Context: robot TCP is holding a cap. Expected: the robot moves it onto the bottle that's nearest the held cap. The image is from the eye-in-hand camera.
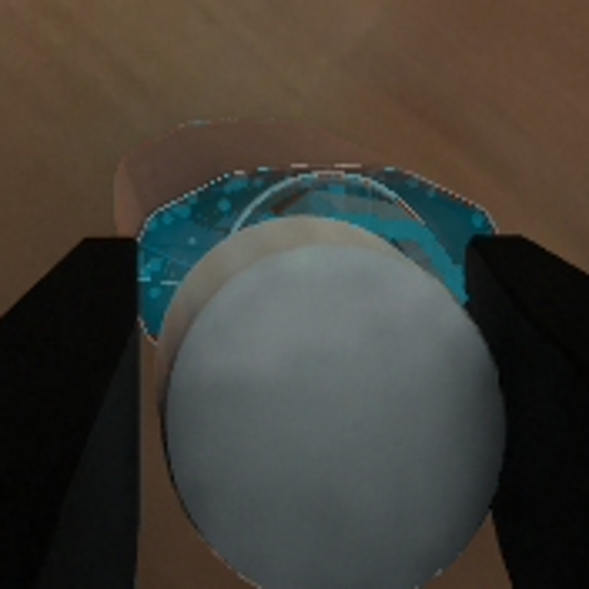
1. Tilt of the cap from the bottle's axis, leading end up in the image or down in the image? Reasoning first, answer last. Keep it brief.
Leading end at (305, 372)
10 mm back along its center line: (320, 397)
If it were straight, that would be at (328, 408)
The difference has a component of 10.8 px up in the image
At about 15.2 px/mm, that's 10.8 / 15.2 = 0.7 mm
Its tail end leans asin(0.7 / 10) = 4° that way, so its leading end points down in the image
Answer: down

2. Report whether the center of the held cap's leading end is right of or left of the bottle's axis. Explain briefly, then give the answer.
Leading end at (305, 372), bottle at (367, 323)
Gap along the axis ≈ 3.7 mm
Pushed straight on, it lands at (298, 360)
Its miss has a component of 69.4 px left
Scale that way ≈ 12.59 px/mm
Offset = 69.4 / 12.59 = 5.5 mm
Answer: left

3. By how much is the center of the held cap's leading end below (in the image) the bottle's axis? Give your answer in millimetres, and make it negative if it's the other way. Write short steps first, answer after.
Leading end at (305, 372), bottle at (367, 323)
Gap along the axis ≈ 3.7 mm
Pushed straight on, it lands at (298, 360)
Its miss has a component of 36.4 px down in the image
Scale that way ≈ 13.2 px/mm
Offset = 36.4 / 13.2 = 2.8 mm
Answer: 2.8
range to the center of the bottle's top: 11.8 cm
